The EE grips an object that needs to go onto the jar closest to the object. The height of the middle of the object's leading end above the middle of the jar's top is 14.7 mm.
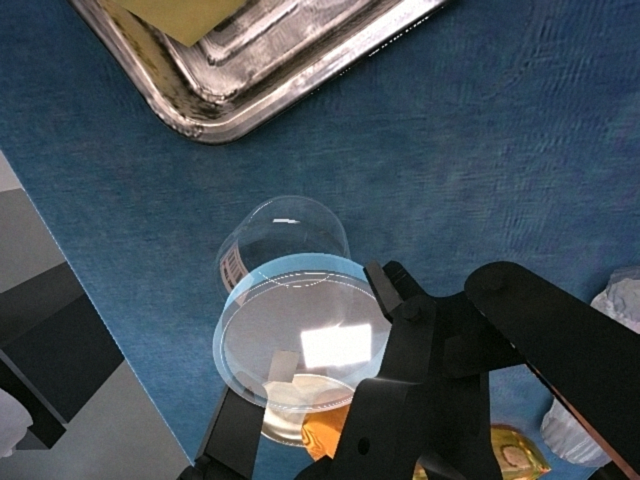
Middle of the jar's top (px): (280,299)
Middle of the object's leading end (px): (309,328)
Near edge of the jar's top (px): (288,236)
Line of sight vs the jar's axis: 41°
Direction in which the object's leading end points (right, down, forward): [-0.08, -0.39, 0.92]
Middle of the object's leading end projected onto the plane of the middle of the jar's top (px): (311,308)
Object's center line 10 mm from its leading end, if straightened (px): (308,345)

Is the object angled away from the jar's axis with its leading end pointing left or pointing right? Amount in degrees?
Left, 6°

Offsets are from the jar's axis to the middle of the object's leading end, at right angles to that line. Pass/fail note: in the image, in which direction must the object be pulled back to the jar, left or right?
Left

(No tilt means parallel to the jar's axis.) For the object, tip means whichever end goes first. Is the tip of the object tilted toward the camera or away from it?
away

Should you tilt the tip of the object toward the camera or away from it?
toward

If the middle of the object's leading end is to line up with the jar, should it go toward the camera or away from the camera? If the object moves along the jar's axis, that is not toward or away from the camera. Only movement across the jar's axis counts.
Toward

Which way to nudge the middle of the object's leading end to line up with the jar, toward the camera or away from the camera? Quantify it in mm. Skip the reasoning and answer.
Toward, 2.8 mm
